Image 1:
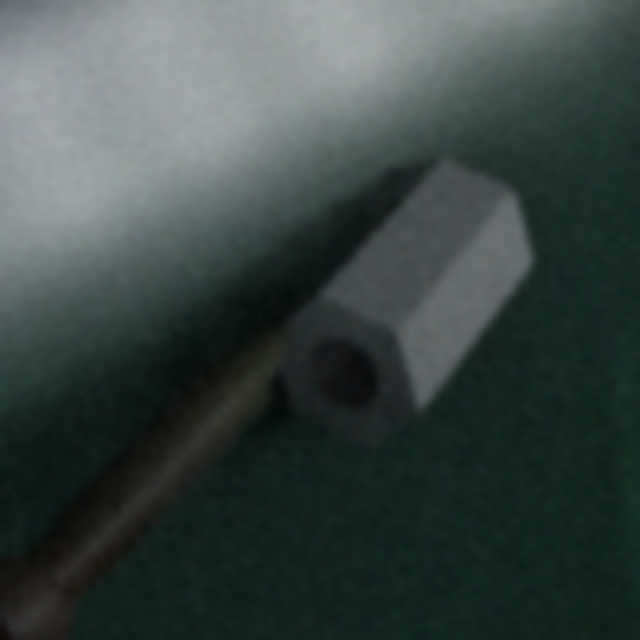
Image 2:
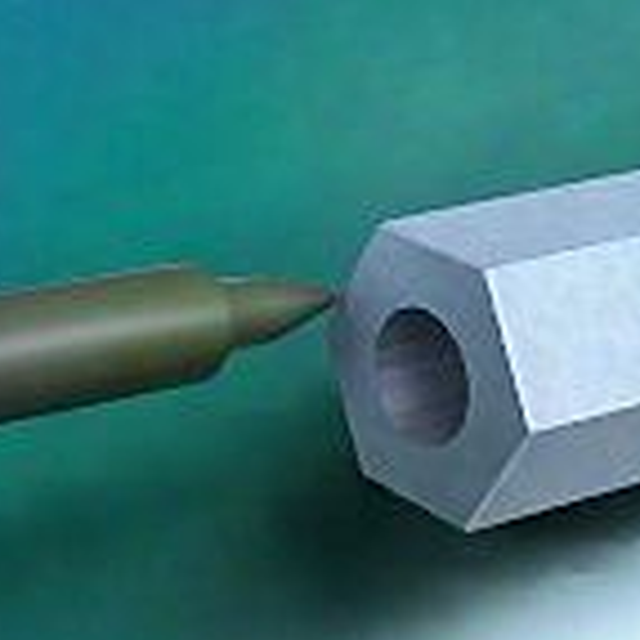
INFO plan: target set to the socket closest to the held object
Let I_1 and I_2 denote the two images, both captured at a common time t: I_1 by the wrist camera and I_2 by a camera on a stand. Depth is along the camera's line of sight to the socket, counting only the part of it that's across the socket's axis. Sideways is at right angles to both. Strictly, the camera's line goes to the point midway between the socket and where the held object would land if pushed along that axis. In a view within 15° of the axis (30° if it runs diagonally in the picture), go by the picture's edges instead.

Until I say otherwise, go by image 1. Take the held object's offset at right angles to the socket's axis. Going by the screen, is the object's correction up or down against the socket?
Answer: The correction is down on the screen.

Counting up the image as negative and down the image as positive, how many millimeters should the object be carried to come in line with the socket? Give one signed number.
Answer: +9 mm

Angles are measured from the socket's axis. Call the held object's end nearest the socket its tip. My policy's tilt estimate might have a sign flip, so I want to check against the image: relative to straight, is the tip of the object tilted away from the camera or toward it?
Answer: The tip is tilted away from the camera.

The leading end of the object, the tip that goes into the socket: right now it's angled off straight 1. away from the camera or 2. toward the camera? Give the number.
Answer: 1
